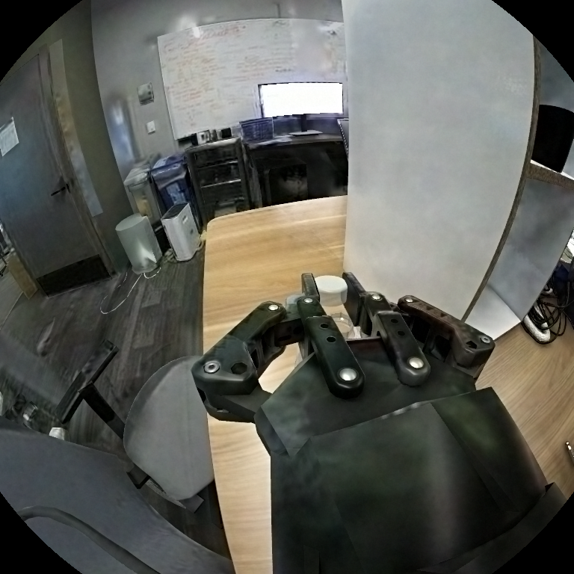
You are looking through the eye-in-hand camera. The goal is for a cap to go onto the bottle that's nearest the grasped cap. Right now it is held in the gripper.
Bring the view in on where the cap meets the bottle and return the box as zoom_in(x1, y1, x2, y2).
zoom_in(280, 260, 380, 360)
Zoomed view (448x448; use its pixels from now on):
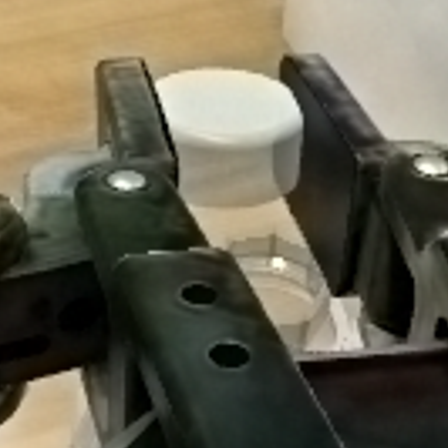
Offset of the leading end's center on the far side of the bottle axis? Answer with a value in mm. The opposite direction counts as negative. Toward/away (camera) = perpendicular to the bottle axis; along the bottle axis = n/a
14
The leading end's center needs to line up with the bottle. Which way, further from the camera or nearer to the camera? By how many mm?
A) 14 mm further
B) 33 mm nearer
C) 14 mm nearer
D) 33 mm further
C
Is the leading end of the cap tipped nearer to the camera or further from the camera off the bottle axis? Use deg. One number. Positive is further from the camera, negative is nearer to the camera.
-15
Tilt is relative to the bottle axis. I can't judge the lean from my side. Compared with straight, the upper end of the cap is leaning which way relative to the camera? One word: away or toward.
away
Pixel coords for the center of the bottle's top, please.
x=267, y=276
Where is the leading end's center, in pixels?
x=218, y=166
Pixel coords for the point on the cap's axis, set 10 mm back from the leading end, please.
x=222, y=107
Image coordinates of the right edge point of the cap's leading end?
x=300, y=172
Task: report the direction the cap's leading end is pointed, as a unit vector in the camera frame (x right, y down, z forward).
[0.03, 0.89, 0.45]
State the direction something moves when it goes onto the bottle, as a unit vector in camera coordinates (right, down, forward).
[0.08, 0.74, 0.67]
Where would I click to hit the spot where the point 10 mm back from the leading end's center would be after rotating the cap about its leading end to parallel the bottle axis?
x=221, y=117
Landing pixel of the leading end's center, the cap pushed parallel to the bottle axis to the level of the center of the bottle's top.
x=216, y=205
